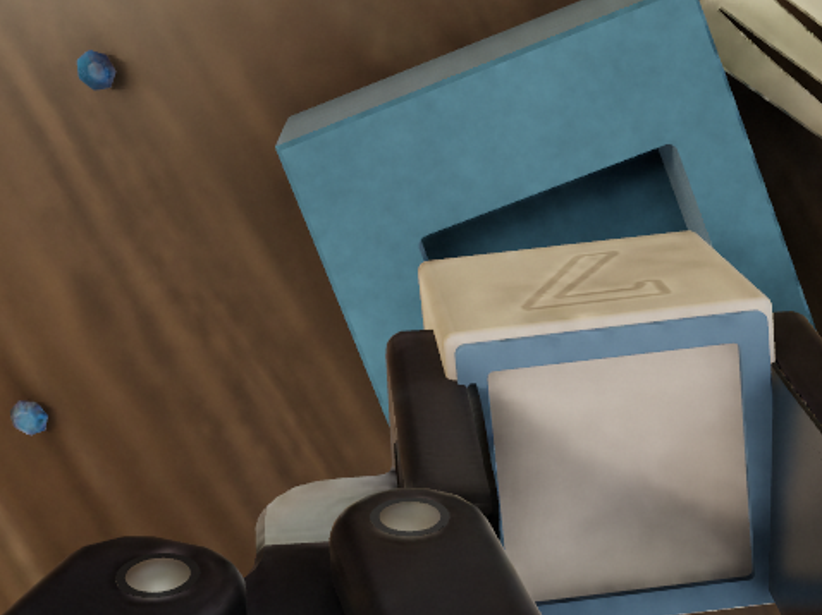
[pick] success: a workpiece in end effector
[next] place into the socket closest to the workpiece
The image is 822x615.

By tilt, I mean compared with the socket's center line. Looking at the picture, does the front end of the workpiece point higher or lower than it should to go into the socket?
higher

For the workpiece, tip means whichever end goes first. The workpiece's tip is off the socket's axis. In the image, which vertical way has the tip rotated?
Up

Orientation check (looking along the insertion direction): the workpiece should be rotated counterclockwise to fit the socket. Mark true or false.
True

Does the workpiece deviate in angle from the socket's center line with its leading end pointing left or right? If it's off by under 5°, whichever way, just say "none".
none

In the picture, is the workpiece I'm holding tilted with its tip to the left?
Yes

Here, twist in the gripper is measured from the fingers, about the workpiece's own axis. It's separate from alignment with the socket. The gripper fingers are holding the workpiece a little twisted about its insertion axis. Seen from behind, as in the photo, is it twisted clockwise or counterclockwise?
Counterclockwise

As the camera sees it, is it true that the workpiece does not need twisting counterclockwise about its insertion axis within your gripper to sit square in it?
Yes

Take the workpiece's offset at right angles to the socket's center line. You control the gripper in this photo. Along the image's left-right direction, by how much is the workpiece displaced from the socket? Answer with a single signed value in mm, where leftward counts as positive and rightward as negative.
+6.0 mm

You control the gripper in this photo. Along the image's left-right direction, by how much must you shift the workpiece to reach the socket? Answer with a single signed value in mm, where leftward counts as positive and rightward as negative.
-6.0 mm

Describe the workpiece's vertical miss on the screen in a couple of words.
Too far down

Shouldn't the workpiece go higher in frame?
Yes

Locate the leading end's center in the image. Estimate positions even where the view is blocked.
(568, 378)

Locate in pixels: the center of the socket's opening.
(591, 315)

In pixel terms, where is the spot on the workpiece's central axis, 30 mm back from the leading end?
(626, 475)

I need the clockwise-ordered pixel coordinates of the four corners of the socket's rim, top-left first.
(415, 239), (673, 139), (765, 390), (513, 485)

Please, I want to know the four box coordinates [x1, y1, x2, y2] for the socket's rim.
[415, 139, 765, 485]

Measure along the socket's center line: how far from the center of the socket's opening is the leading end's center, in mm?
Unclear from nearly end-on: about 13 to 35 mm. A look from the side would settle it.

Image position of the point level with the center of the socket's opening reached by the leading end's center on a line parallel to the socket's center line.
(542, 324)
